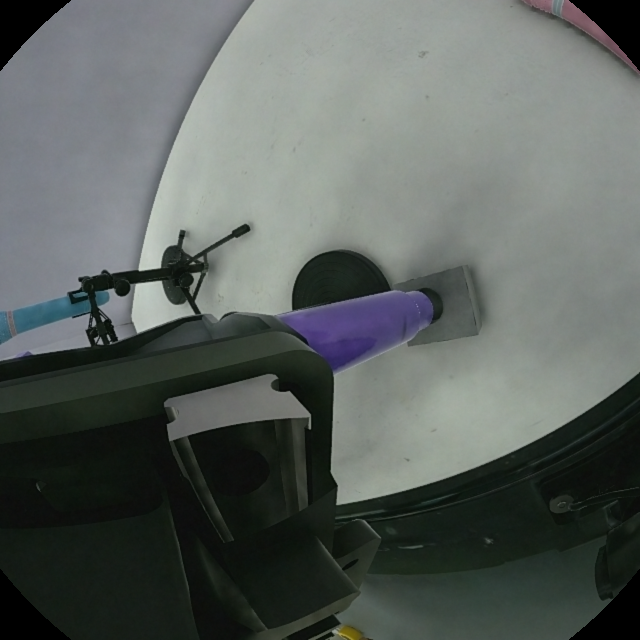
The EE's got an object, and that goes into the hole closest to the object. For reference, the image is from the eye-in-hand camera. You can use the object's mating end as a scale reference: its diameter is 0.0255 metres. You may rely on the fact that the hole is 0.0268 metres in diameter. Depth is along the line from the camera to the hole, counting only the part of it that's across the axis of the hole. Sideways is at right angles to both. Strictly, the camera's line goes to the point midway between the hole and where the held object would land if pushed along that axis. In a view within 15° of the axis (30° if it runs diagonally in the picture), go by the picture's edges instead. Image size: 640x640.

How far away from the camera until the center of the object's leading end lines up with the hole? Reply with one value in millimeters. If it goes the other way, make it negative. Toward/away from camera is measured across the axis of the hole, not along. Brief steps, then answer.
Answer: Leading end at (417, 310), hole at (425, 306)
Gap along the axis ≈ 18.9 mm
Pushed straight in, it lands at (425, 305)
Its miss has a component of 0.8 px closer to the camera
Scale that way ≈ 1.3 px/mm
Offset = 0.8 / 1.3 = 0.6 mm
Answer: +0.6

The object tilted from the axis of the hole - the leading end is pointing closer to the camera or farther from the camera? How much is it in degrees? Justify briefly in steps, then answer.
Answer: If it were straight, the object would be seen about 21° from end-on
It's seen about 35° from end-on
Its rear end leans 35 - 21 = 14° farther from the camera, so its leading end points closer to the camera
Answer: 14° closer
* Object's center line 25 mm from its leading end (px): (394, 317)
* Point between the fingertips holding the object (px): (182, 369)
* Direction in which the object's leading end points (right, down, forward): [0.79, -0.21, 0.57]
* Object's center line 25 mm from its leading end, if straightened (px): (404, 317)
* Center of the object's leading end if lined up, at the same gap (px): (417, 311)
